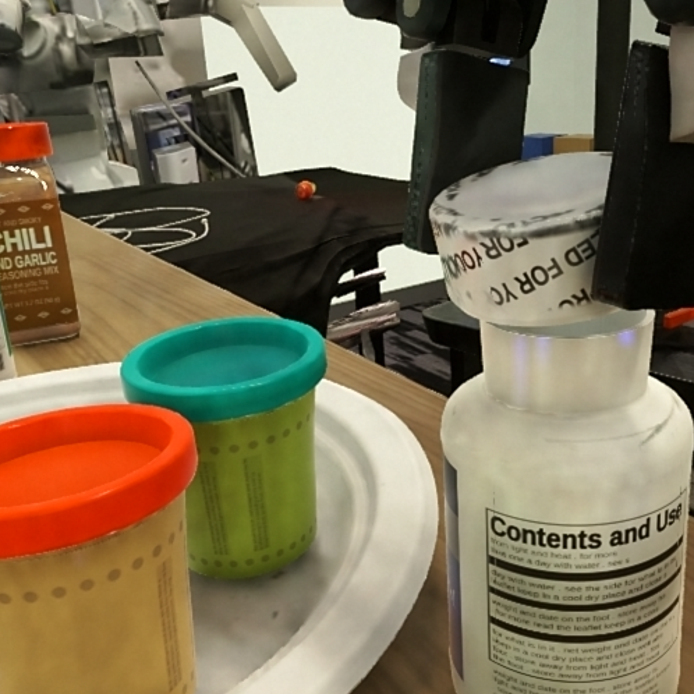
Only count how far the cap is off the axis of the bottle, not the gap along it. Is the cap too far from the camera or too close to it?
Too close to the camera, by 1.6 mm.

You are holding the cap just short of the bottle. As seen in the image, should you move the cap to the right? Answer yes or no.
Yes

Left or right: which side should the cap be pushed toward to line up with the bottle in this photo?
right

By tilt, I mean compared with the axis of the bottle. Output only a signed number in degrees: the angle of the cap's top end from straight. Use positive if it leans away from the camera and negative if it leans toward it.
-9

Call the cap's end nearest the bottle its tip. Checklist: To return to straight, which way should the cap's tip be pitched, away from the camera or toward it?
The tip should be pitched 9° toward the camera.

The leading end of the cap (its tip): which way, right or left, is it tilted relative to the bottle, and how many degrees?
Right, 7°

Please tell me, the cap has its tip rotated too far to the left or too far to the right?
Too far to the right.

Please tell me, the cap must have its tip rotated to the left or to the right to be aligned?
To the left.
